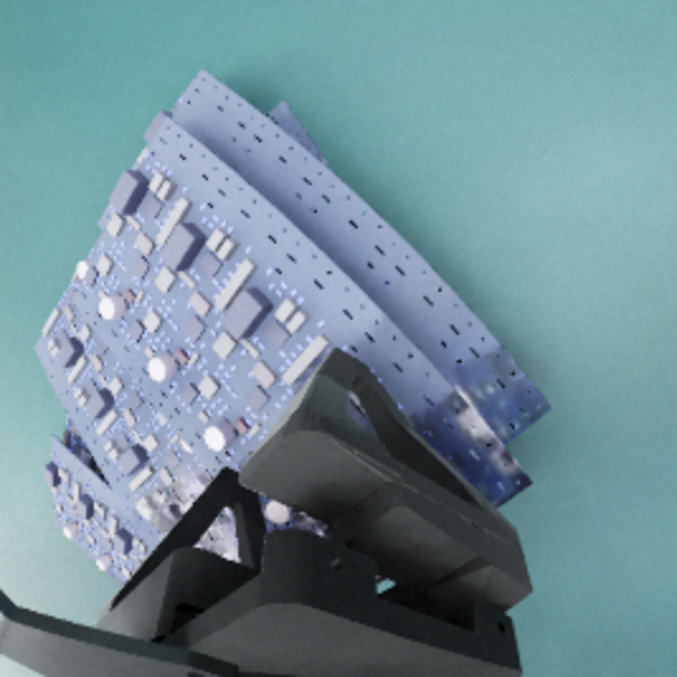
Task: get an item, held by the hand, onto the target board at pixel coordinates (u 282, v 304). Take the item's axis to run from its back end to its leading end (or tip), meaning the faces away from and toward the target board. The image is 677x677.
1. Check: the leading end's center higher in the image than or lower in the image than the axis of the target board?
lower

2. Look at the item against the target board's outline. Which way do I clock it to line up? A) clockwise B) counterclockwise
A

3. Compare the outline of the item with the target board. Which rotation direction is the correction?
Clockwise

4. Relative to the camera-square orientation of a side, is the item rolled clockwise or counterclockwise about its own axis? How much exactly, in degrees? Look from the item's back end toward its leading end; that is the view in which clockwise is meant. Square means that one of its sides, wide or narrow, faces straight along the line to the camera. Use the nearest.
25 degrees counterclockwise

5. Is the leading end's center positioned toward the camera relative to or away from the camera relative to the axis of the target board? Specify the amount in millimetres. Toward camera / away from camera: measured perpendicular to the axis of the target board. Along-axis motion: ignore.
11.5 mm away

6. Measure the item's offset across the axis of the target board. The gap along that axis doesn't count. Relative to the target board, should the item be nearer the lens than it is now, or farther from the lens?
Nearer
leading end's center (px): (252, 367)
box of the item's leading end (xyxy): [75, 116, 532, 609]
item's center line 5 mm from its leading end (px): (245, 370)
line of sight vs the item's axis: 36 degrees
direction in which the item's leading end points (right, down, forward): [0.54, -0.30, 0.79]
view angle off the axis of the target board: 30 degrees
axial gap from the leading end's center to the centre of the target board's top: 17.3 mm
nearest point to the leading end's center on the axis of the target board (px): (259, 311)
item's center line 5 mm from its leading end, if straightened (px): (245, 370)
